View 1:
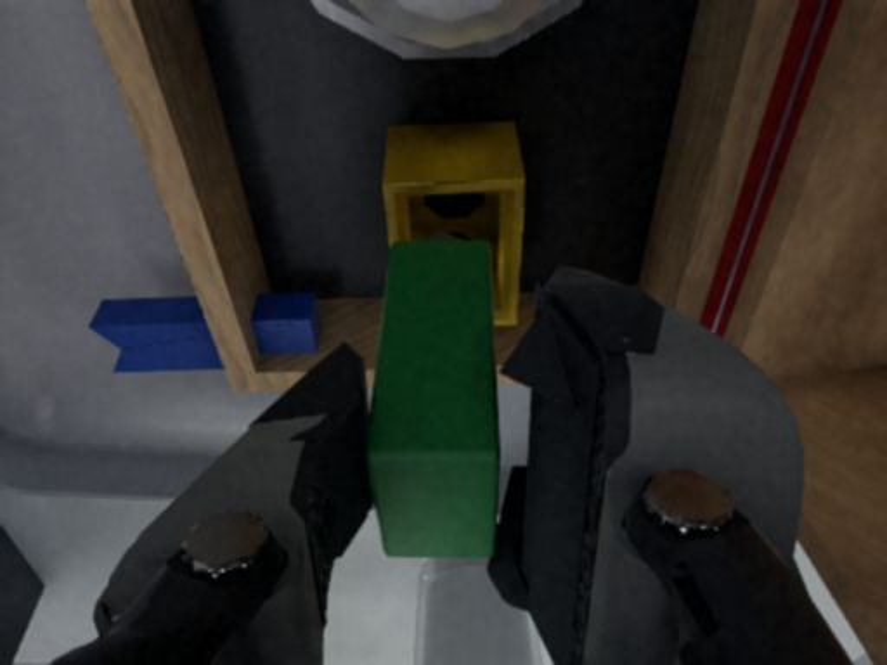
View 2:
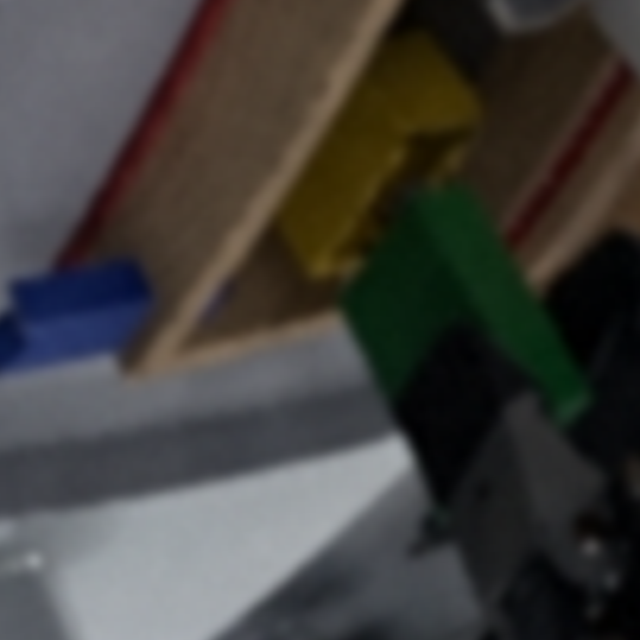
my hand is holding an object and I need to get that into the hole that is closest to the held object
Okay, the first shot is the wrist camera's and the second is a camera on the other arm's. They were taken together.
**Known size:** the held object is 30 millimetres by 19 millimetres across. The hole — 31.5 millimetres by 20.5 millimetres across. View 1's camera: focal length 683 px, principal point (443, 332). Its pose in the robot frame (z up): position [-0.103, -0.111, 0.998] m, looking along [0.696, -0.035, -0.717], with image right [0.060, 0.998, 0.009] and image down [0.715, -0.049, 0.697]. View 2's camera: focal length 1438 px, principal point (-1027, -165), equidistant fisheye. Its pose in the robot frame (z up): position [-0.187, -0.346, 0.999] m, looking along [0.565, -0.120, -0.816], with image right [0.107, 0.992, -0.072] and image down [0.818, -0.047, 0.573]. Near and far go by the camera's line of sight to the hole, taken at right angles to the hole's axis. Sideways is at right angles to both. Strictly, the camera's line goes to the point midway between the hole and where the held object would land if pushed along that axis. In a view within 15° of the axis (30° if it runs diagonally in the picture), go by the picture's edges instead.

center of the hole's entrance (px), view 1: (456, 261)
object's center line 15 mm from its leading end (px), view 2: (424, 273)
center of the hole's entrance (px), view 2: (400, 198)
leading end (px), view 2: (389, 212)
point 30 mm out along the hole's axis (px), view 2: (475, 322)
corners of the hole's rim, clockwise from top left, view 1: (396, 195), (512, 190), (507, 318), (408, 321)
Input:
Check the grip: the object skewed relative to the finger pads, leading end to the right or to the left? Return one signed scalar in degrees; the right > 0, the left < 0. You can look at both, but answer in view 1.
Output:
1
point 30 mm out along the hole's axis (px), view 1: (459, 367)
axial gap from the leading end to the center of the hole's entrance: 1 mm
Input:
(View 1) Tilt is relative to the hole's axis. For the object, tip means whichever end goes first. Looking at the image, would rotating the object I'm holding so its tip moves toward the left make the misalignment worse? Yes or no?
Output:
No
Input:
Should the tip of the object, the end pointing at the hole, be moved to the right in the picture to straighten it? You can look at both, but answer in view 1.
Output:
No
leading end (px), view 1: (443, 272)
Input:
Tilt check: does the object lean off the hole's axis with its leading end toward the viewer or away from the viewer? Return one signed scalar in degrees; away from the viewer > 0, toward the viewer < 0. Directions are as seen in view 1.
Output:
0
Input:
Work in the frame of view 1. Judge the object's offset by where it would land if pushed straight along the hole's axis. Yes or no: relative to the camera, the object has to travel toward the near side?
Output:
Yes
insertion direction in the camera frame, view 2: [0.07, -0.57, 0.82]
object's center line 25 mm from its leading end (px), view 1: (440, 359)
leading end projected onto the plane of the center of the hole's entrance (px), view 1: (443, 269)
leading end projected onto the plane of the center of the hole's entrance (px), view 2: (386, 208)
